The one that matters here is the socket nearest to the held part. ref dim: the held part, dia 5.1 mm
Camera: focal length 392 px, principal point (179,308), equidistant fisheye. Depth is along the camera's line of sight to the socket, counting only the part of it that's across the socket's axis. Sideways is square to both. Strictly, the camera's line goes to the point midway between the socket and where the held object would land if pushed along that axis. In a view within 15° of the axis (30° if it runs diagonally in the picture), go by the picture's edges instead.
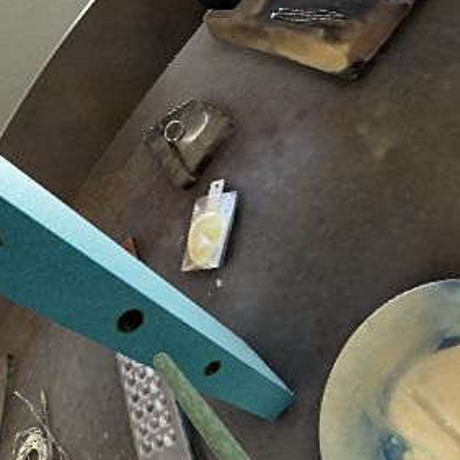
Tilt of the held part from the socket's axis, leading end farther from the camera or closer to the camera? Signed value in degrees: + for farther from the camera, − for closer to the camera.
-3
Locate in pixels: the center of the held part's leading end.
(158,356)
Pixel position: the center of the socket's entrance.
(130,321)
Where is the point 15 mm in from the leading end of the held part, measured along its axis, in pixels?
(189,400)
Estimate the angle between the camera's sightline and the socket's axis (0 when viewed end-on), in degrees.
46
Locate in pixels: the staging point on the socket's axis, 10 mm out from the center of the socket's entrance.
(145,343)
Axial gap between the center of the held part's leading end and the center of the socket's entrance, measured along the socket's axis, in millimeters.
17.3 mm
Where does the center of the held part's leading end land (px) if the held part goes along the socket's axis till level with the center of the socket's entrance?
(129,315)
